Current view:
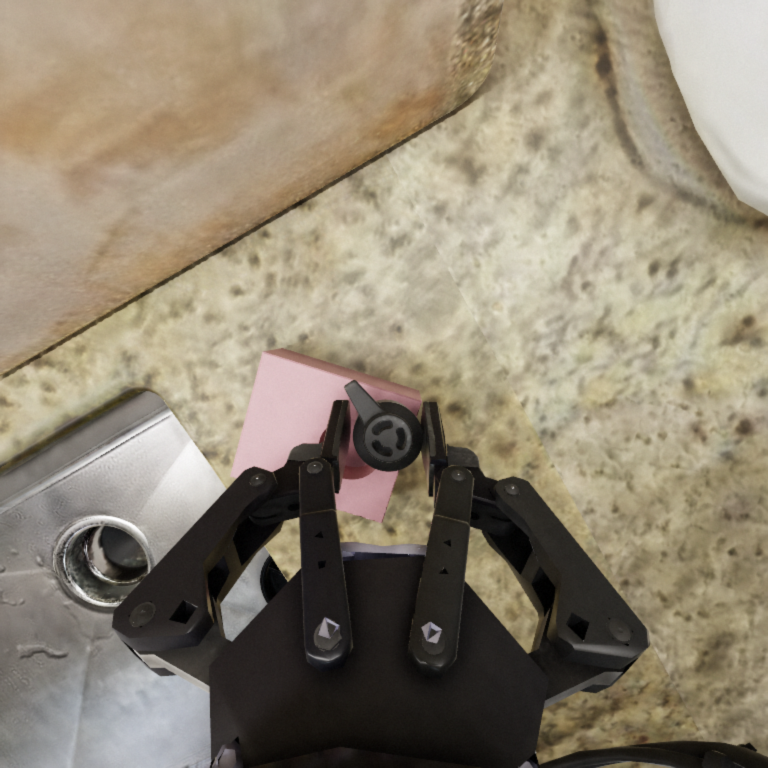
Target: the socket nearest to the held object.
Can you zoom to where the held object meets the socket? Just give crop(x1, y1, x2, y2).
crop(270, 330, 510, 570)
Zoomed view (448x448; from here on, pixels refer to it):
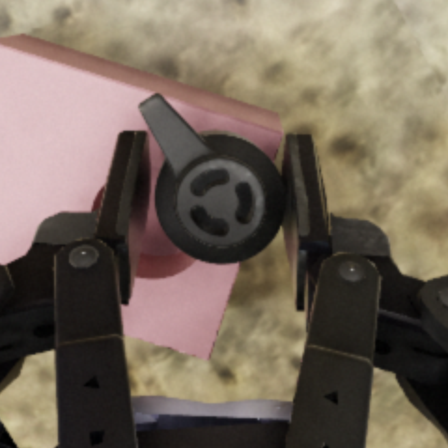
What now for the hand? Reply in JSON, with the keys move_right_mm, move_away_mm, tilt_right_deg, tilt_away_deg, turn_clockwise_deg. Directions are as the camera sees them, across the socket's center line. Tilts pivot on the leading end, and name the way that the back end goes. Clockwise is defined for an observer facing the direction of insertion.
{"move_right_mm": -14.7, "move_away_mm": 15.5, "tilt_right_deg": -2, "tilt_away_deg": 10, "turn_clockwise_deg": 0}
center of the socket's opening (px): (150, 222)
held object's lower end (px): (217, 187)
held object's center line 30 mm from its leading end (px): (223, 200)
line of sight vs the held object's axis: 6.2°
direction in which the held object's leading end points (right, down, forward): [-0.04, 0.02, 1.00]
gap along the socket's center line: 3.3 mm
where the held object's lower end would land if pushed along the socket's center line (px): (217, 184)
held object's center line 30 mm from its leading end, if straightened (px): (212, 221)
